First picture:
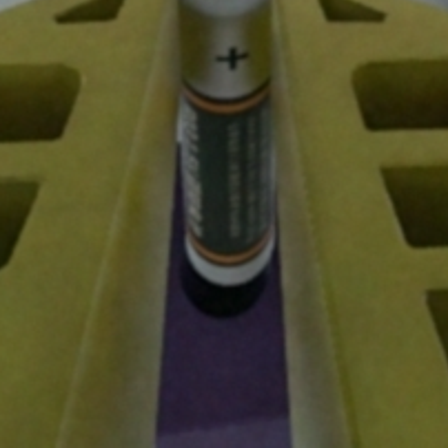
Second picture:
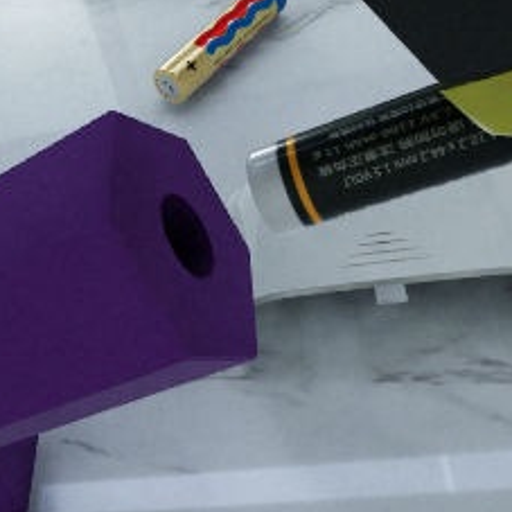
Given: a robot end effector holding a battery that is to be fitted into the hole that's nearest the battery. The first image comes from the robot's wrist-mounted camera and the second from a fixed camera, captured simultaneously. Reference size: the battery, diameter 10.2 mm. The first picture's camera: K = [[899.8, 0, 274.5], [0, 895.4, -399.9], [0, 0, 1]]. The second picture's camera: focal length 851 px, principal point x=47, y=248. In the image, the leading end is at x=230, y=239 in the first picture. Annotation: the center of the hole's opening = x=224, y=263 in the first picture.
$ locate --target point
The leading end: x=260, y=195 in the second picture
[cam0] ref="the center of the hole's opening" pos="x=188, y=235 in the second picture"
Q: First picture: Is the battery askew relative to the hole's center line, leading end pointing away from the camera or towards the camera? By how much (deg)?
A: towards, 7.8°

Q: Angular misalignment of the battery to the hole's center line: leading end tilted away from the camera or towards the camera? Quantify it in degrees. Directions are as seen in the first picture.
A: towards, 7.8°

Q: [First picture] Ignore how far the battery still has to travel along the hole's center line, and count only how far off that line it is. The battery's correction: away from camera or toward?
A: Away from the camera.

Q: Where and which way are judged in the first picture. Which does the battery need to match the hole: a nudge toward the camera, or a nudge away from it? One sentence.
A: It needs a nudge away from the camera.
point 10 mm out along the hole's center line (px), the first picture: x=223, y=227
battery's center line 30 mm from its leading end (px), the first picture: x=227, y=66
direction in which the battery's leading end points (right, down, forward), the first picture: [-0.01, 0.90, 0.43]
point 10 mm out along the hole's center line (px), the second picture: x=261, y=202
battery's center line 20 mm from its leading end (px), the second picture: x=446, y=132
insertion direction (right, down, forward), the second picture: [-0.75, 0.38, 0.54]
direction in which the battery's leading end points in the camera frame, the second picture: [-0.83, 0.29, 0.47]
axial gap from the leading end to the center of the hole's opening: 10.8 mm
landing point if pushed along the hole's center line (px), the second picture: x=180, y=232
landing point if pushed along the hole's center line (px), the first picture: x=231, y=278
